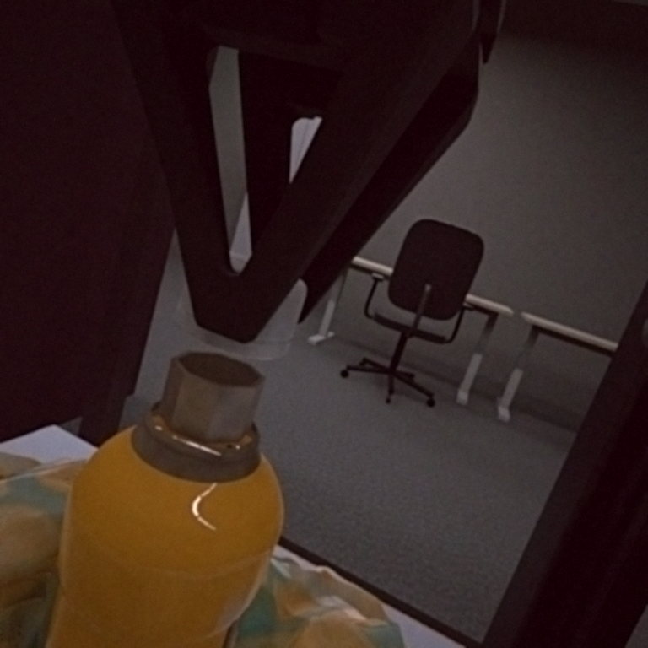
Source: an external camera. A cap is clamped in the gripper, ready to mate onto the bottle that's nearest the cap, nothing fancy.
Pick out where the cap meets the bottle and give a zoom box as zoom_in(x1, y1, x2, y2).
zoom_in(130, 280, 320, 470)
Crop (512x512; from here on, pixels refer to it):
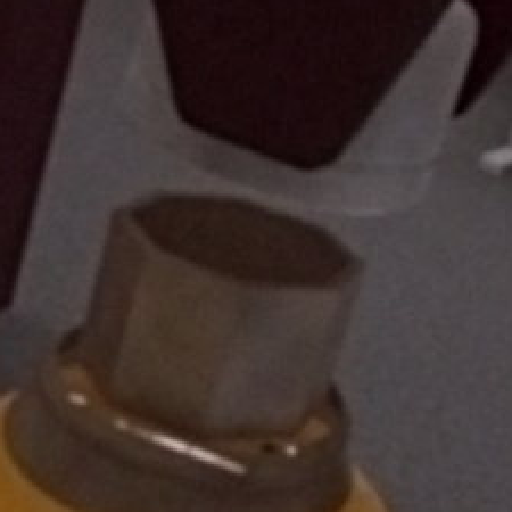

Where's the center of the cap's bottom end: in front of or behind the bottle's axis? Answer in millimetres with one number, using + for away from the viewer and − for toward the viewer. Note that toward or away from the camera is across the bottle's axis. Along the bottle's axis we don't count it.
-0.1

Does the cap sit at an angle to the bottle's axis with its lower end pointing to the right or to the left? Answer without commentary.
Left

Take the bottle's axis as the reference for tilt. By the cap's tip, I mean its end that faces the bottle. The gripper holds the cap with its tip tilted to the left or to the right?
The tip is tilted to the left.

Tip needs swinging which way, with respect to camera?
Toward the camera.
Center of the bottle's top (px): [244, 238]
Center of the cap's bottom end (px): [276, 143]
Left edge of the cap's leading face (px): [121, 95]
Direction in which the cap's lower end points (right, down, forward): [-0.35, 0.91, 0.23]
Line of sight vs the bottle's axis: 70.1 degrees
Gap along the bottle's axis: 10.5 mm
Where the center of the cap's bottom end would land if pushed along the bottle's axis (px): [249, 239]
